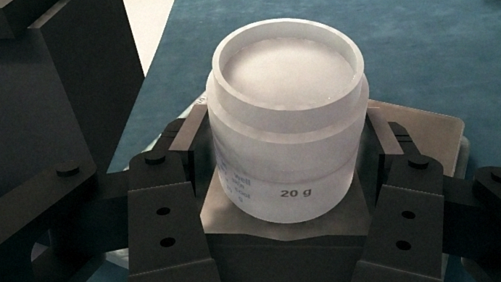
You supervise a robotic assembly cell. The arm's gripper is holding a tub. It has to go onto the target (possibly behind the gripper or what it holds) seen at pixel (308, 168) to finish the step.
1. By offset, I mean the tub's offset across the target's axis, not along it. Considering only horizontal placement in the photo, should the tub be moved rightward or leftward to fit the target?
It should be moved rightward.
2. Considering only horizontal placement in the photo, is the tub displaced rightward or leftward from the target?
It's displaced leftward.
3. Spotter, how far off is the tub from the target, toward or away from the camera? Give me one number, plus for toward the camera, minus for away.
+5.0 mm
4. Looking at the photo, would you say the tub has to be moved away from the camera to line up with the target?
Yes
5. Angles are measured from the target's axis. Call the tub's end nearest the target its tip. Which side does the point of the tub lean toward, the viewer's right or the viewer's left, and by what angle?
The viewer's left, 5°
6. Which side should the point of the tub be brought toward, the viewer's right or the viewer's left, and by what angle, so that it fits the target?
The viewer's right, 5°
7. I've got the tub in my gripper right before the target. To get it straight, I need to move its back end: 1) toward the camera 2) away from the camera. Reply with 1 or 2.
2
